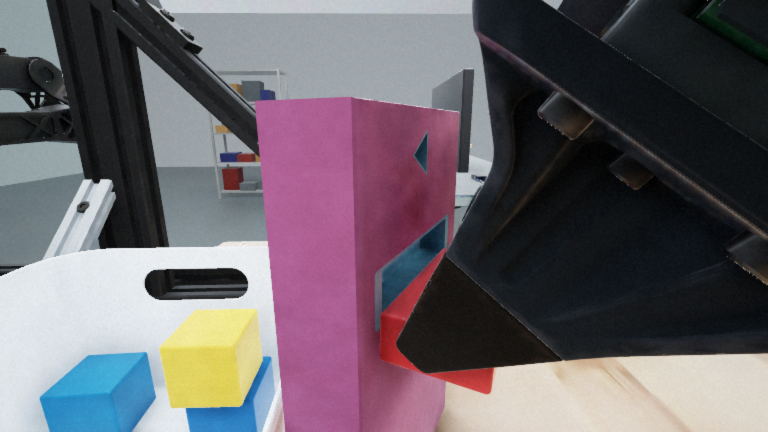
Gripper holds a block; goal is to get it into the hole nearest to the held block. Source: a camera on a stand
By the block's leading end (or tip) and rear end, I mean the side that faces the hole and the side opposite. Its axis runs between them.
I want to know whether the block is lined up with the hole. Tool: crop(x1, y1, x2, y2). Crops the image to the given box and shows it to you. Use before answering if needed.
crop(270, 110, 580, 420)
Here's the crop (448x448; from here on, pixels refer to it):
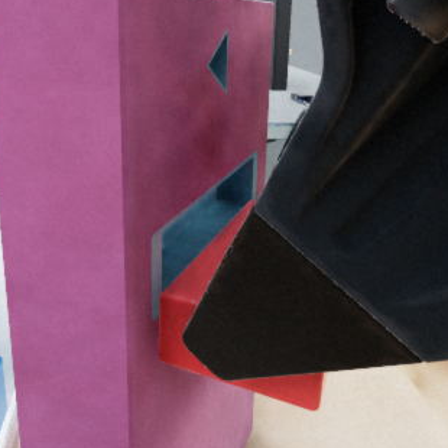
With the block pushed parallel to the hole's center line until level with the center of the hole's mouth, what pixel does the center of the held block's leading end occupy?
[210, 263]
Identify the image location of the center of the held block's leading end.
[212, 263]
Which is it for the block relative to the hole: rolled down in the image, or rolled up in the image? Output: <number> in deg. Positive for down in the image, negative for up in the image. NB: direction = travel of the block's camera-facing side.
-1
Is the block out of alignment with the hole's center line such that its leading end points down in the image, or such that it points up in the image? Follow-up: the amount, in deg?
1 degree up
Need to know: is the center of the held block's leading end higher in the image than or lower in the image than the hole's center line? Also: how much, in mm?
11.5 mm lower
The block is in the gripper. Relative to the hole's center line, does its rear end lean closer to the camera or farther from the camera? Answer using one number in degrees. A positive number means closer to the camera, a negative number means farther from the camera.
-1
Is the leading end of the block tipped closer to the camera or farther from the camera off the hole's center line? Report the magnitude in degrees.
1 degree closer
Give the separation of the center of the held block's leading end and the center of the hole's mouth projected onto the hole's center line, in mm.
0.3
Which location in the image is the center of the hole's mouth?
[217, 216]
